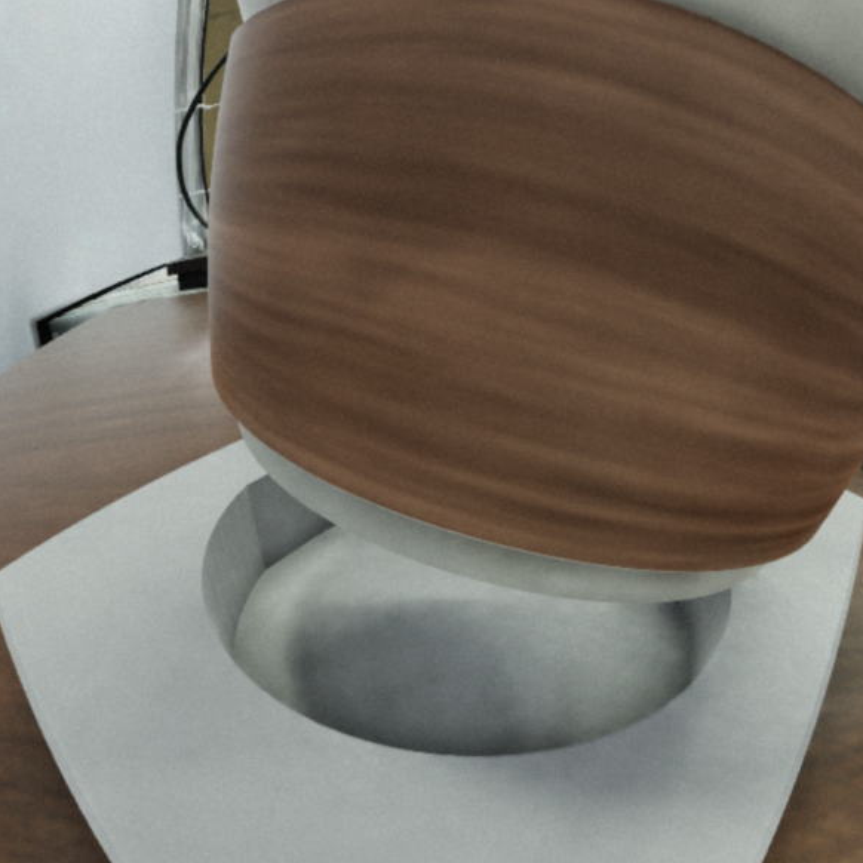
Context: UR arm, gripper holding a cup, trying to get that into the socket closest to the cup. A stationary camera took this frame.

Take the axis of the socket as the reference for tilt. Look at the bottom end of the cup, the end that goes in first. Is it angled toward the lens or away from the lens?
away
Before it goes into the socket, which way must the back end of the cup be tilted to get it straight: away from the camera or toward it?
The back end must be tilted 2.4° away from the camera.
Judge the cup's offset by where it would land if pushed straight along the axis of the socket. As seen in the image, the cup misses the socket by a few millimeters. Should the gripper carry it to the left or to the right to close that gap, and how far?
To the left, 5.7 mm
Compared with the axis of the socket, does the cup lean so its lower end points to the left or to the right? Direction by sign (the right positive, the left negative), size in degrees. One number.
-8.0
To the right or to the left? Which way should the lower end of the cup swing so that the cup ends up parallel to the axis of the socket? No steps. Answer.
Right
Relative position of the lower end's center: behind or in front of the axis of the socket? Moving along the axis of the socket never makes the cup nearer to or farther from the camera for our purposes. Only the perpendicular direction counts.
In front
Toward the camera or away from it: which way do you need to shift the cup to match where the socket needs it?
Away
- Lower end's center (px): [525, 408]
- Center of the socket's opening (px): [469, 522]
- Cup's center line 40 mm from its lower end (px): [622, 72]
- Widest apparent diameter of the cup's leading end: 555 px
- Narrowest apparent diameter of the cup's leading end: 263 px
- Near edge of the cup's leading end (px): [522, 602]
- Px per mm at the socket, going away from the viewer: 4.2
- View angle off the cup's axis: 66.1°
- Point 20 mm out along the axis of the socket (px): [478, 381]
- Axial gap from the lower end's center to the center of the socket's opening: 17.3 mm
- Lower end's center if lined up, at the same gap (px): [477, 402]
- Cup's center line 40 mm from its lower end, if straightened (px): [563, 63]
